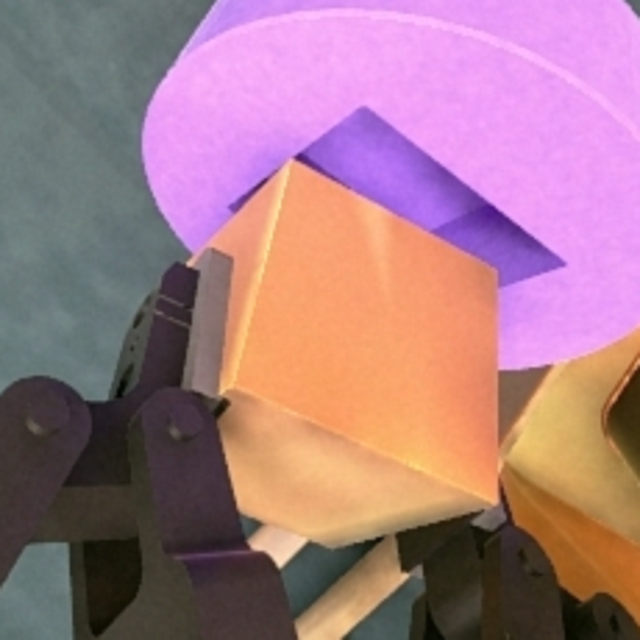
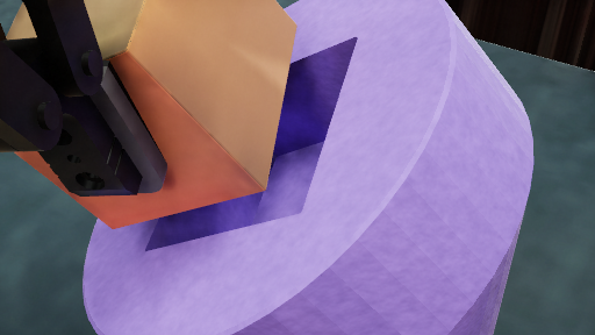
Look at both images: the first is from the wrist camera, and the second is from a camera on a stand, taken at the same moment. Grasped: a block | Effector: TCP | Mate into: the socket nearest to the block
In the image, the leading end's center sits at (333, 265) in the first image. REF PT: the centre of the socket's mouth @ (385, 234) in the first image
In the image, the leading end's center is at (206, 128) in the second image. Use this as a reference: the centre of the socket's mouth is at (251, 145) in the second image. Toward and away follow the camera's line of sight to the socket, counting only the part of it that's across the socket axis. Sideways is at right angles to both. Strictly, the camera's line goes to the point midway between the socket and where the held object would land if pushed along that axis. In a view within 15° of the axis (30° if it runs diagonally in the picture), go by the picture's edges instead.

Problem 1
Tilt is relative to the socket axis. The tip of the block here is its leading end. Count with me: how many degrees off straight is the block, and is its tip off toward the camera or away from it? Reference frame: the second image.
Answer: 8 degrees, away from the camera.
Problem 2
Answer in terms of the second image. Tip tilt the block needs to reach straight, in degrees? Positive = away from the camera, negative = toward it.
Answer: -8°
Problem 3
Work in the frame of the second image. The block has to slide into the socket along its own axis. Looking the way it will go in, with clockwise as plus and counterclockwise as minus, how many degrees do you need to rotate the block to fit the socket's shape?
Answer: +4°
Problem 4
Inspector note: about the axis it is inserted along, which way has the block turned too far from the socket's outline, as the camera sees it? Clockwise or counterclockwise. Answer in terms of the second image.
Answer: counterclockwise
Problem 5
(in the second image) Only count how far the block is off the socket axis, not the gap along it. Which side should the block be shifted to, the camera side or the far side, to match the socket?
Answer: The camera side, 11 mm.
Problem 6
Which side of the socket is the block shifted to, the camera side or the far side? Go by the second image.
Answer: The far side, 11 mm.
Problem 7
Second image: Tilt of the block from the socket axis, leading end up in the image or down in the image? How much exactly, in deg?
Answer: Up, 1 deg
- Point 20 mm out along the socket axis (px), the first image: (364, 309)
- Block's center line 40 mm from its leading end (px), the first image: (307, 441)
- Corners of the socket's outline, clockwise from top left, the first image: (226, 207), (364, 103), (568, 264), (398, 326)
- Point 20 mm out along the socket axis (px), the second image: (198, 94)
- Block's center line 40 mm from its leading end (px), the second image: (99, 30)
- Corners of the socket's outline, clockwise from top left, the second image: (213, 94), (359, 35), (301, 212), (142, 255)
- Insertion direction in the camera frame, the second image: [0.61, 0.61, 0.51]
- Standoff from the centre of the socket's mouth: 7 mm
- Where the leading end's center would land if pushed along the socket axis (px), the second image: (223, 145)
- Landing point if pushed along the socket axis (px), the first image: (341, 241)
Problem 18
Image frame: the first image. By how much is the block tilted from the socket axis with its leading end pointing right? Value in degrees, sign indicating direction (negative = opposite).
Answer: -8
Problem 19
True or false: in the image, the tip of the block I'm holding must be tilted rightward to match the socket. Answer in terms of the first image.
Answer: True
